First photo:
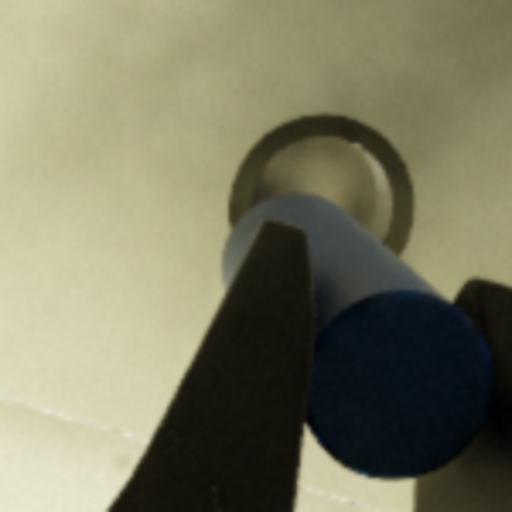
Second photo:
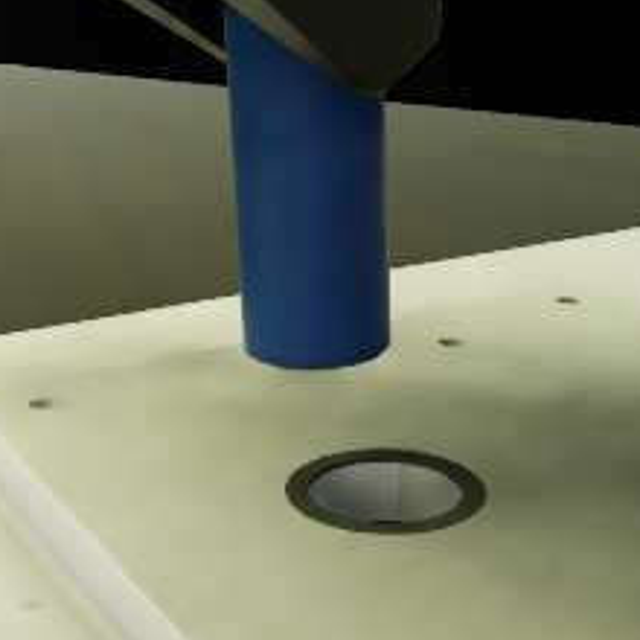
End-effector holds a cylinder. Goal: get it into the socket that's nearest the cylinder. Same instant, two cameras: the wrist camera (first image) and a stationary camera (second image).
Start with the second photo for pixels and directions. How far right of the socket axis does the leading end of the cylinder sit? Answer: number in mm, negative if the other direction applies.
-7.5

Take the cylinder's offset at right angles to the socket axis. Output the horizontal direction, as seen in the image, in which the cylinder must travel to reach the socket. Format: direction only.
right

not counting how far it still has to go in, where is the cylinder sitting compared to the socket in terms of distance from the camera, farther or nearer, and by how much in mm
farther, 1.1 mm

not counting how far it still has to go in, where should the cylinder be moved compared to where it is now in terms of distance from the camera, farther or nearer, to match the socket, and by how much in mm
nearer, 1.1 mm

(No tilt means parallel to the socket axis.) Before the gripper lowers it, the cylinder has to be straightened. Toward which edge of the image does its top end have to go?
Right

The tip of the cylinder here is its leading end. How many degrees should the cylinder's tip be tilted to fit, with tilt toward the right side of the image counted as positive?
-2°
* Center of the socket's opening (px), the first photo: [322, 208]
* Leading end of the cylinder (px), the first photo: [294, 265]
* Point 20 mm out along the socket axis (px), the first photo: [361, 235]
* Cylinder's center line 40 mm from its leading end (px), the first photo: [375, 359]
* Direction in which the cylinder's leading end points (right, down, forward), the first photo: [-0.13, -0.15, 0.98]
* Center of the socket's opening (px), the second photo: [384, 488]
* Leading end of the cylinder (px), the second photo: [317, 346]
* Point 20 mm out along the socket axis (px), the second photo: [386, 316]
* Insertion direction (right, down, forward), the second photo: [0.02, 0.97, 0.26]
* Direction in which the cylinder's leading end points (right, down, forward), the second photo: [0.05, 0.96, 0.27]
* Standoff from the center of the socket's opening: 16.2 mm
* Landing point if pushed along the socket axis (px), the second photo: [318, 483]
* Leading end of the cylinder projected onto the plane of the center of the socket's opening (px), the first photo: [267, 241]
